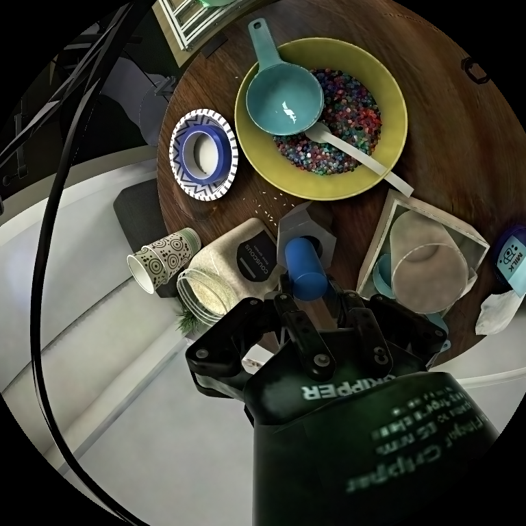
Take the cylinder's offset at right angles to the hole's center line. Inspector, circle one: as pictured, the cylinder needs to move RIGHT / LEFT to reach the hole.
Right

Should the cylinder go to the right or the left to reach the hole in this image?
The right

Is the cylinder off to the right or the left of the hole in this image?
The left

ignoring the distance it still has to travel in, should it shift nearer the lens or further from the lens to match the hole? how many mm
further from the lens, 3.9 mm

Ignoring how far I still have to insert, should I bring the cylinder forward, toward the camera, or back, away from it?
I should bring it back.

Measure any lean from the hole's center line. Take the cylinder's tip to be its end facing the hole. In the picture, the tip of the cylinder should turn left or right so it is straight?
right

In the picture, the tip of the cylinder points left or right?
left

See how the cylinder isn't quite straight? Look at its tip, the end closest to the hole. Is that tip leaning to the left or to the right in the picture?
Left

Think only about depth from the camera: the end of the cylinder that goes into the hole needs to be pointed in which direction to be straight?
Away from the camera
